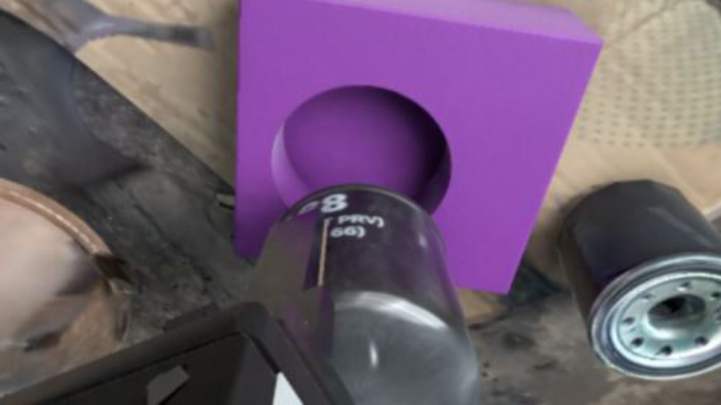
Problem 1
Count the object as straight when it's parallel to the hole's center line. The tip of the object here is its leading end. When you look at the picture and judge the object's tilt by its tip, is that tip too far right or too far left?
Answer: The tip is too far left.
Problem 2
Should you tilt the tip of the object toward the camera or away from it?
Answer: toward
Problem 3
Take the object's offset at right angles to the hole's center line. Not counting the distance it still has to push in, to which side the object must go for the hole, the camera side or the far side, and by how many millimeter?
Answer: To the camera side, 26.5 mm.
